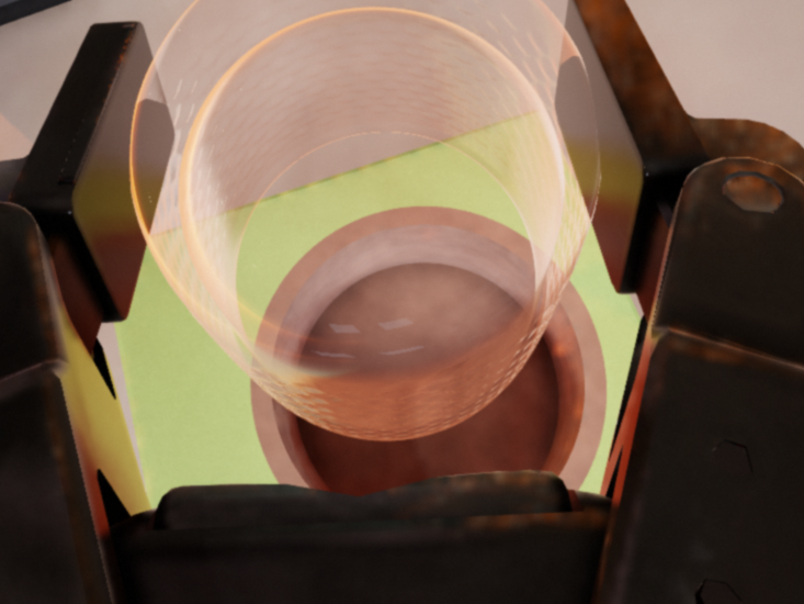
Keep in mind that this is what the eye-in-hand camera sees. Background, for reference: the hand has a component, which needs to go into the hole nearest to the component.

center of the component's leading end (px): (384, 272)
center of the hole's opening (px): (425, 372)
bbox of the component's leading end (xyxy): [227, 124, 545, 440]
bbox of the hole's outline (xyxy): [271, 225, 584, 544]
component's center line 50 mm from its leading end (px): (375, 217)
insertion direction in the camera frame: [0.08, 0.37, 0.93]

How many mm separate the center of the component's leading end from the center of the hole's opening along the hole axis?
Unclear from nearly end-on: about 8 to 29 mm. A side view would help.
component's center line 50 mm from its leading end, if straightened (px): (370, 201)
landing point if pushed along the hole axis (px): (386, 287)

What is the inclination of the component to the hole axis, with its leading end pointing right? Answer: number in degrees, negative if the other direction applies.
-1

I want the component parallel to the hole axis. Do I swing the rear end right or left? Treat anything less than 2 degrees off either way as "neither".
neither

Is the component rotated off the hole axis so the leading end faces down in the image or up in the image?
up

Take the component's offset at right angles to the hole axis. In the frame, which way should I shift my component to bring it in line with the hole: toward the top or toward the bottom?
bottom

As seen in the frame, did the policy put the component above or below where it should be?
Above

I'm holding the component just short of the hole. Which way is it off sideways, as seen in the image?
Left.
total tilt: 4 degrees
